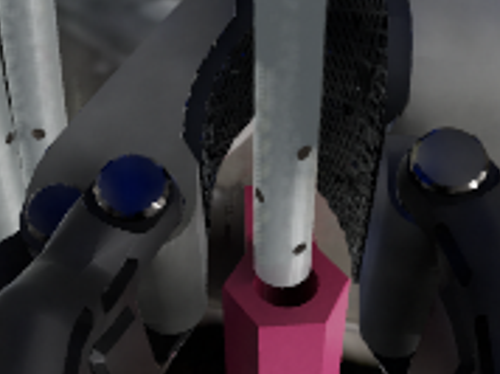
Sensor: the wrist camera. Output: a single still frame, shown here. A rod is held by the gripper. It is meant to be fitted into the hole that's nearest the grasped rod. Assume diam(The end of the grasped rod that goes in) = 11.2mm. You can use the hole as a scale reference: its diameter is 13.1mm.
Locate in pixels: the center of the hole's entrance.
[286, 282]

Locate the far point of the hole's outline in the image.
[287, 258]

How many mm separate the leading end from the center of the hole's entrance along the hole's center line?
2.3 mm

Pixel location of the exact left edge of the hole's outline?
[253, 281]

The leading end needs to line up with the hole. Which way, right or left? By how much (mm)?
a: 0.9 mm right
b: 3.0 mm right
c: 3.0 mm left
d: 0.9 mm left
a

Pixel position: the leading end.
[282, 267]

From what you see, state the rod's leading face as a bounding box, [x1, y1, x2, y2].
[254, 247, 310, 288]

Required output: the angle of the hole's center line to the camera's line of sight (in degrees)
40

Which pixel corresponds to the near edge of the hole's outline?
[285, 307]

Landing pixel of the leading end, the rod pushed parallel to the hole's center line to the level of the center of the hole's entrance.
[282, 274]

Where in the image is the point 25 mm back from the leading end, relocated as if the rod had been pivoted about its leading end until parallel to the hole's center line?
[284, 177]

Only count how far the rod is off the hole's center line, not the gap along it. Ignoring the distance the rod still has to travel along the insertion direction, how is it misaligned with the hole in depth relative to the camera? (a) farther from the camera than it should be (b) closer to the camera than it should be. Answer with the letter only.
a

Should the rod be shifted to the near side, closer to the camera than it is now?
Yes

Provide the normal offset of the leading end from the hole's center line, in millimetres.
2.3
